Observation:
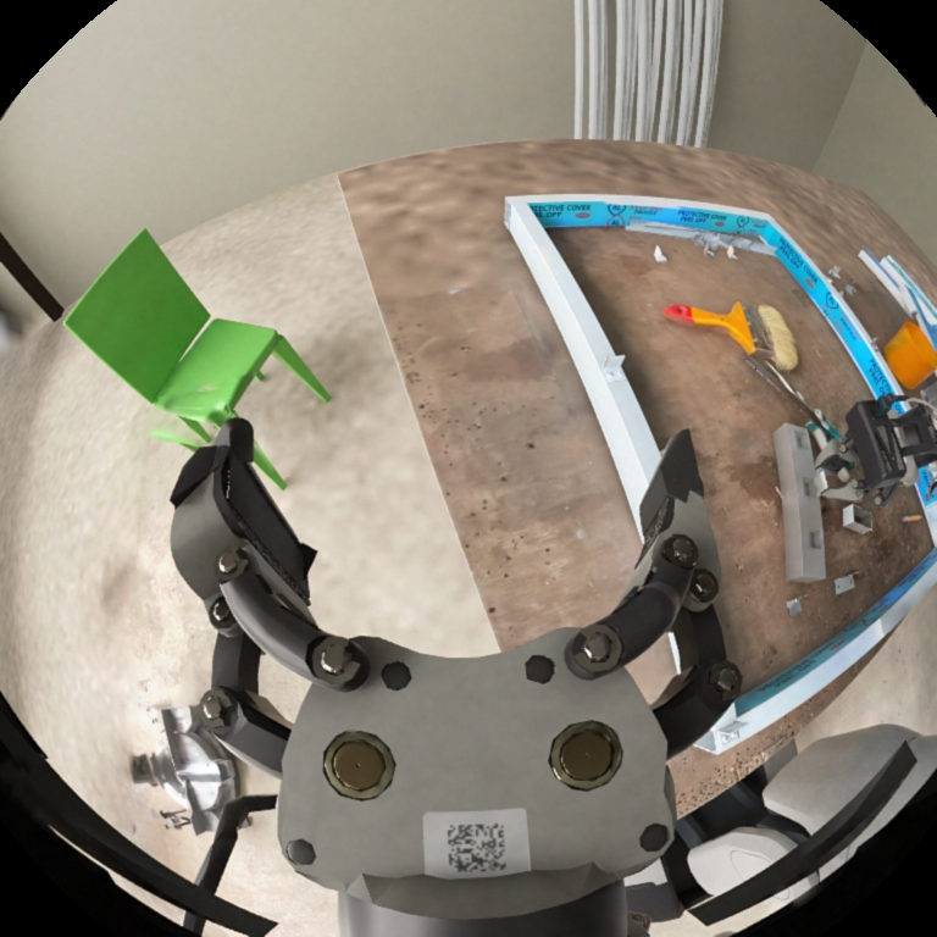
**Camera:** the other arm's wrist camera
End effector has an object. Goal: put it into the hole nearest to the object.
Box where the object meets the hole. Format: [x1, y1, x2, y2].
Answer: [760, 450, 890, 580]
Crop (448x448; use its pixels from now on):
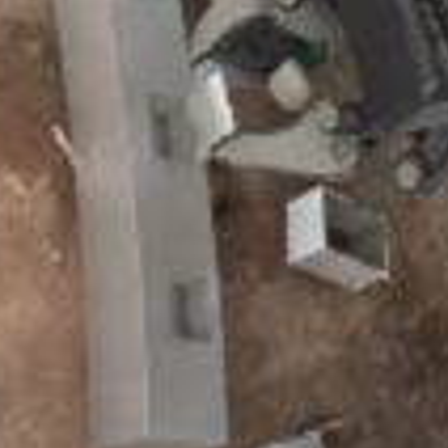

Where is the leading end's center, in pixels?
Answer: (208, 126)

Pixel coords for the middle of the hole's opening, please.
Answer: (170, 127)

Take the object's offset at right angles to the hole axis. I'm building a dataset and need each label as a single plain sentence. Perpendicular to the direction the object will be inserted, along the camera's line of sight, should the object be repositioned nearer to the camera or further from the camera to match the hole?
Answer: It should be repositioned further from the camera.

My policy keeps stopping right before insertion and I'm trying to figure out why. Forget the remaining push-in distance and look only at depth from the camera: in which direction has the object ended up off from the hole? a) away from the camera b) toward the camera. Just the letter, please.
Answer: b

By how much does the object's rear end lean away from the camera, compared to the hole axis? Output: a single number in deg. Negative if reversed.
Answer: -4

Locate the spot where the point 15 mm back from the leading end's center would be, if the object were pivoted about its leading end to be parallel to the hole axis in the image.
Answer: (237, 108)

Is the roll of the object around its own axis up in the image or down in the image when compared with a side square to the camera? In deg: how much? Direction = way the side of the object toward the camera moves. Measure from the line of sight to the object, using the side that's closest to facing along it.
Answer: Unclear from this view: somewhere between 29° up and 1° up. I'd look again from closer, or from another side.

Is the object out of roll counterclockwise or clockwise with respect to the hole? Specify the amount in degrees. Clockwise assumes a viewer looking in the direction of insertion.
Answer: Can't tell exactly from this view: probably between 2° counterclockwise and 30° counterclockwise. I'd look again from closer, or from another side.

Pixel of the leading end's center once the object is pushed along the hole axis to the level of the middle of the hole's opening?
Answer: (157, 156)

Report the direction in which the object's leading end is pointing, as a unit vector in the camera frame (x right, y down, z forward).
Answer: [0.09, 0.40, 0.91]

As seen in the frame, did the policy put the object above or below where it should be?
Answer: Below

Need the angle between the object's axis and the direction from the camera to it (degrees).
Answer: 48°

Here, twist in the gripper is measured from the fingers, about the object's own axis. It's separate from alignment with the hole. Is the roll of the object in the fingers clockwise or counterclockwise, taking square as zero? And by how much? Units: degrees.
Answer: Can't tell exactly from this view: somewhere between 17° clockwise and 11° counterclockwise. A closer look or another angle would help.
